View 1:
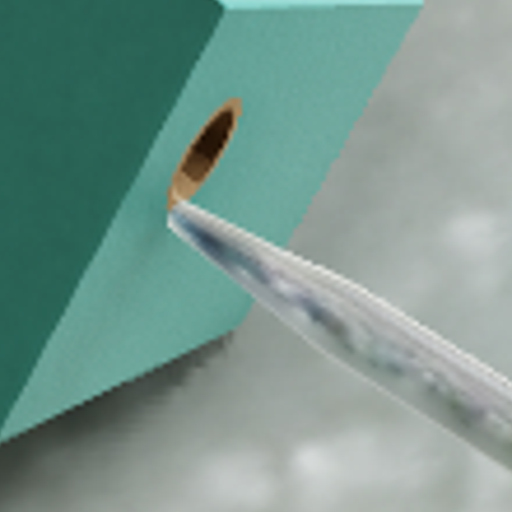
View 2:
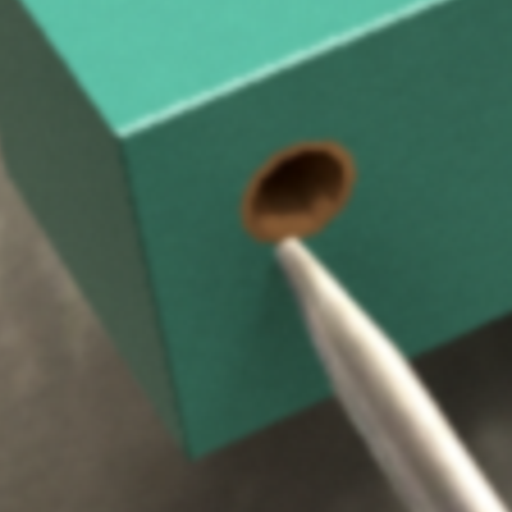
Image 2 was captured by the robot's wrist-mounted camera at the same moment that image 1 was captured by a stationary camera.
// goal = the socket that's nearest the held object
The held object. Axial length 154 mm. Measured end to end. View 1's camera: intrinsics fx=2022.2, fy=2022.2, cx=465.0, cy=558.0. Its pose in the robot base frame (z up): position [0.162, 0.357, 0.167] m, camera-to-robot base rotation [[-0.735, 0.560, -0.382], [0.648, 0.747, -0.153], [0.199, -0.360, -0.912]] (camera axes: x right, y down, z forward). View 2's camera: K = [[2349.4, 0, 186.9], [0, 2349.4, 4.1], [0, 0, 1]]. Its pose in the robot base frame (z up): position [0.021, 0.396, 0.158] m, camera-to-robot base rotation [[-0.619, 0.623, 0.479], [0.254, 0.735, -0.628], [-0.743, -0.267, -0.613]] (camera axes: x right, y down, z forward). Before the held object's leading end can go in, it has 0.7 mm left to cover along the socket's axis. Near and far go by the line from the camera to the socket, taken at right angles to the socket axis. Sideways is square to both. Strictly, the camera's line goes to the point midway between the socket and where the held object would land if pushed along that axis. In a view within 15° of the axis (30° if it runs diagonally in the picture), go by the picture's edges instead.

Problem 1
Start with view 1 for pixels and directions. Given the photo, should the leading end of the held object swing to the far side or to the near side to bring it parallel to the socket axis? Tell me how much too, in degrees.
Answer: Near side, 4 deg
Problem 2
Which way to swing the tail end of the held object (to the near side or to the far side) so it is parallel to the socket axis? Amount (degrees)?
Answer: Far side, 4 deg
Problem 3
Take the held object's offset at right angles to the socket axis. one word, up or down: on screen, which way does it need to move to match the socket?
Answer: up
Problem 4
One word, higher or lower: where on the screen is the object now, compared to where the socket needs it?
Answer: lower
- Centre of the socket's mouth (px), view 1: (203, 154)
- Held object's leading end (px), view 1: (175, 213)
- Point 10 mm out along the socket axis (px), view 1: (322, 233)
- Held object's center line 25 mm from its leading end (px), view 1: (474, 404)
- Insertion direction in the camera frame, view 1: [-0.83, -0.55, 0.04]
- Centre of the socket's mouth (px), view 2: (298, 192)
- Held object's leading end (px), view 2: (287, 249)
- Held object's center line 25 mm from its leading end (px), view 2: (440, 483)
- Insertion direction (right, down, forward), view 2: [-0.42, -0.53, 0.74]
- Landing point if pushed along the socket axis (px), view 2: (283, 244)
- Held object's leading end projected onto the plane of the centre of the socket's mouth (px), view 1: (167, 208)
